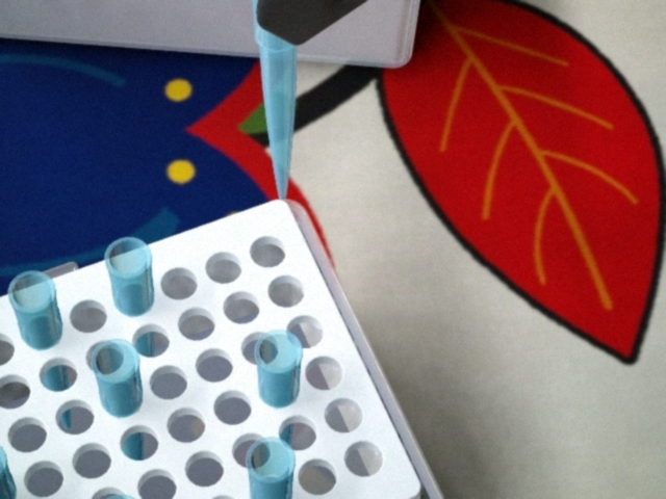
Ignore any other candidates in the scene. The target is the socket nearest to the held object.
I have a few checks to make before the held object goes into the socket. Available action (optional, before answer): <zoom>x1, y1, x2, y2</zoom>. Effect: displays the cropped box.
<zoom>190, 90, 390, 290</zoom>
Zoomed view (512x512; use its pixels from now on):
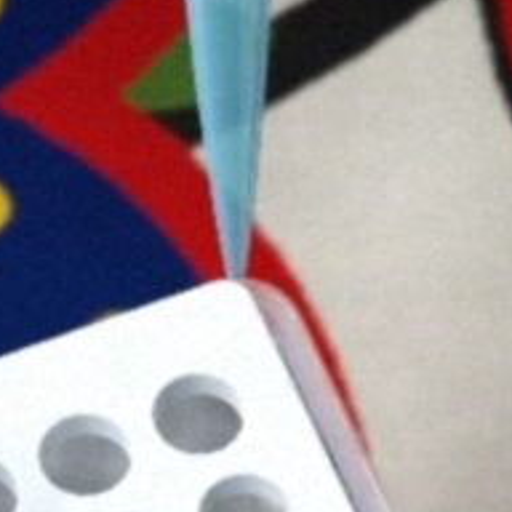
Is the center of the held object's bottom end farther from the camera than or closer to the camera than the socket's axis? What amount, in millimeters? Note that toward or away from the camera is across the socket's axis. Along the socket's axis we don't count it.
0.7 mm farther
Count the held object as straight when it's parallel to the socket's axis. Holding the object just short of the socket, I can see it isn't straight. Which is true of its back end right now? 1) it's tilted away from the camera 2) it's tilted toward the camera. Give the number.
1
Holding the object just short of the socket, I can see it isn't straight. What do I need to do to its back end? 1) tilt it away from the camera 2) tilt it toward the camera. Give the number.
2
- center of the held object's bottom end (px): (236,275)
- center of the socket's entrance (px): (199,413)
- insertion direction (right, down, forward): [-0.03, 0.47, 0.88]
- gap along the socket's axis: 22.5 mm
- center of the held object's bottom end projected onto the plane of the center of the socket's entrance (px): (235,405)
